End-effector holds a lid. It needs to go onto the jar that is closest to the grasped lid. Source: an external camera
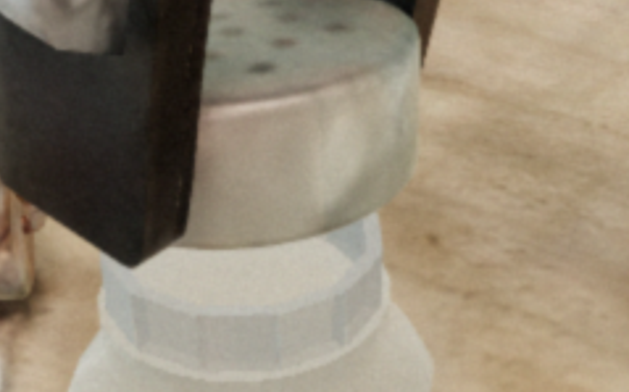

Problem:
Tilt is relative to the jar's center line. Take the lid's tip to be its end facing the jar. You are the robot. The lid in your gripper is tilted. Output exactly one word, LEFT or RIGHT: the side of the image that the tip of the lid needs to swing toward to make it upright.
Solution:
LEFT
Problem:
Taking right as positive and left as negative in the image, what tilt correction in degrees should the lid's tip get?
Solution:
-3°
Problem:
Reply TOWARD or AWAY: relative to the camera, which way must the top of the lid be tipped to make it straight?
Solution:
TOWARD
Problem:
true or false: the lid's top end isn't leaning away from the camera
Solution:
false
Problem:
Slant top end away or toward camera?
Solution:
toward
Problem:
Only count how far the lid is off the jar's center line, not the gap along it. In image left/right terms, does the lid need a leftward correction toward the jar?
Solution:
Yes
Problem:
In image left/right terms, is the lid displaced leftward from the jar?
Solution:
No
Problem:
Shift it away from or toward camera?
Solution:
Away
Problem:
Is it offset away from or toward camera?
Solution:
Toward
